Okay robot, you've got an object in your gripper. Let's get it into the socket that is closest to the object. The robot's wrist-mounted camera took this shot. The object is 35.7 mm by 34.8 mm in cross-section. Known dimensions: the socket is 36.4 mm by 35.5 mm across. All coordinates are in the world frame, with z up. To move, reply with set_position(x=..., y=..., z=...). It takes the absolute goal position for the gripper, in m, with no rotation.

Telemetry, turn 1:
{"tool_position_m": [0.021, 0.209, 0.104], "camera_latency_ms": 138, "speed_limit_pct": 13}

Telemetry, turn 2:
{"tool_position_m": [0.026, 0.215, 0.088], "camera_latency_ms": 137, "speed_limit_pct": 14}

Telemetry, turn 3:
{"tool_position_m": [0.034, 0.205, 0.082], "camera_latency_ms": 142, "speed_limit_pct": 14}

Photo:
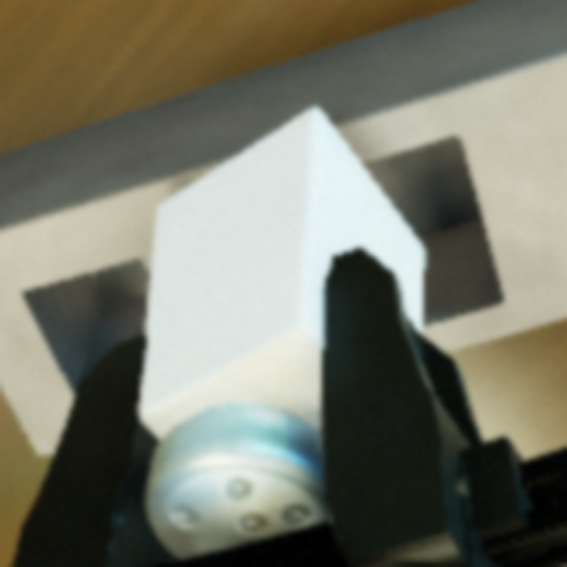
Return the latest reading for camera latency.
142 ms
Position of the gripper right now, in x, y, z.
[0.034, 0.205, 0.082]
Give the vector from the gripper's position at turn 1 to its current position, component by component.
[0.013, -0.004, -0.022]
